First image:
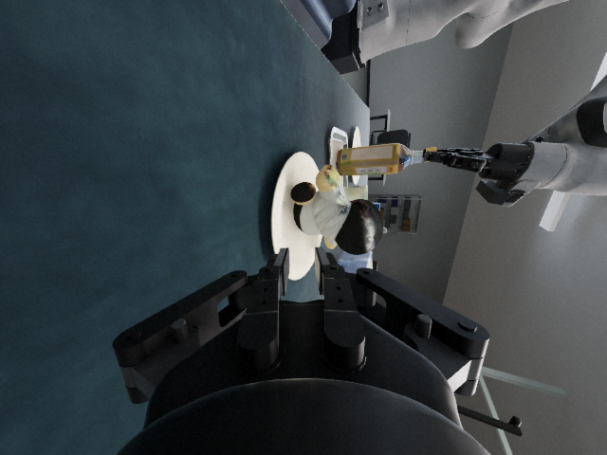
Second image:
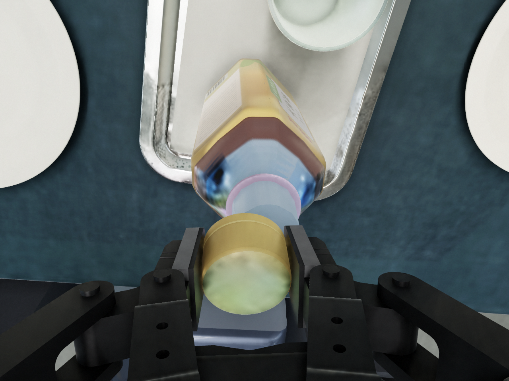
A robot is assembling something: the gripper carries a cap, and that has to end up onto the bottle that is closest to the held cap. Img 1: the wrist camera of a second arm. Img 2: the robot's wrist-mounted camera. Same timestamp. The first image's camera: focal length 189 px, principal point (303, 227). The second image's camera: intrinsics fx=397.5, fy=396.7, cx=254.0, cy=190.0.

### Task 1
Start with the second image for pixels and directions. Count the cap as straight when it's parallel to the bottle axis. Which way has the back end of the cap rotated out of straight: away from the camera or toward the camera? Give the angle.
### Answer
Away from the camera, 5°
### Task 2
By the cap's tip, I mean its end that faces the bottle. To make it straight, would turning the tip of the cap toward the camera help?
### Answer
No
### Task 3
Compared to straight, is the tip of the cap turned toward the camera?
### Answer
Yes
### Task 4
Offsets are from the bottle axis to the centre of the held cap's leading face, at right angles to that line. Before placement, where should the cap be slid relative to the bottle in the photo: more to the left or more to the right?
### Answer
It should be slid more to the right.
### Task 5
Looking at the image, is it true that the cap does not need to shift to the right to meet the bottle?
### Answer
No
